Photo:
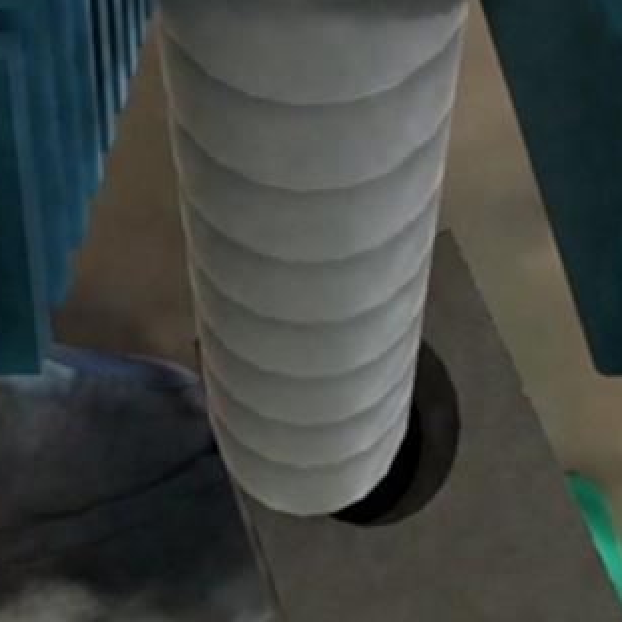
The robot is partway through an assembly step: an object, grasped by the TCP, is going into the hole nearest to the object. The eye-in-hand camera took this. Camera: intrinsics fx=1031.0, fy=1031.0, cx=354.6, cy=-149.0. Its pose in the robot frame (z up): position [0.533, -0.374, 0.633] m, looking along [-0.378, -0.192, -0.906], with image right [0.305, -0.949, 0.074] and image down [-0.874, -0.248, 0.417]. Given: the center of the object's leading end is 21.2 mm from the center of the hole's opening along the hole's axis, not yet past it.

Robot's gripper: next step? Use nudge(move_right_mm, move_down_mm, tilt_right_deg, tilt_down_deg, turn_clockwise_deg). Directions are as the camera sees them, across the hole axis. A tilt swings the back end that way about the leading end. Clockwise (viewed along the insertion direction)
nudge(10.5, -0.6, 4, 18, 0)
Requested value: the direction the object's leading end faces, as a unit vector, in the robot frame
[-0.93, -0.29, -0.25]
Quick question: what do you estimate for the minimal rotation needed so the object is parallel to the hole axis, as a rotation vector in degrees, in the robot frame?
[6, -17, -3]
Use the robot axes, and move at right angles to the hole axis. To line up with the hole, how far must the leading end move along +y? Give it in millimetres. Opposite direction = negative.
-10.2
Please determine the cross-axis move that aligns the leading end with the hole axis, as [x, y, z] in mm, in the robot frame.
[2.6, -10.2, -0.3]
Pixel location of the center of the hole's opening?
[370, 417]
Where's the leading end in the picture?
[309, 408]
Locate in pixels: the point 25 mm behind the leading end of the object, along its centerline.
[310, 314]
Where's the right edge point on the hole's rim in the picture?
[461, 418]
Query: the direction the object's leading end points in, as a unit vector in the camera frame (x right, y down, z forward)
[-0.03, 0.78, 0.63]
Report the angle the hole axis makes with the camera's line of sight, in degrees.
8
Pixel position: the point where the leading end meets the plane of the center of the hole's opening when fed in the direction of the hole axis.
[300, 421]
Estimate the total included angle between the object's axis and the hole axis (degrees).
18
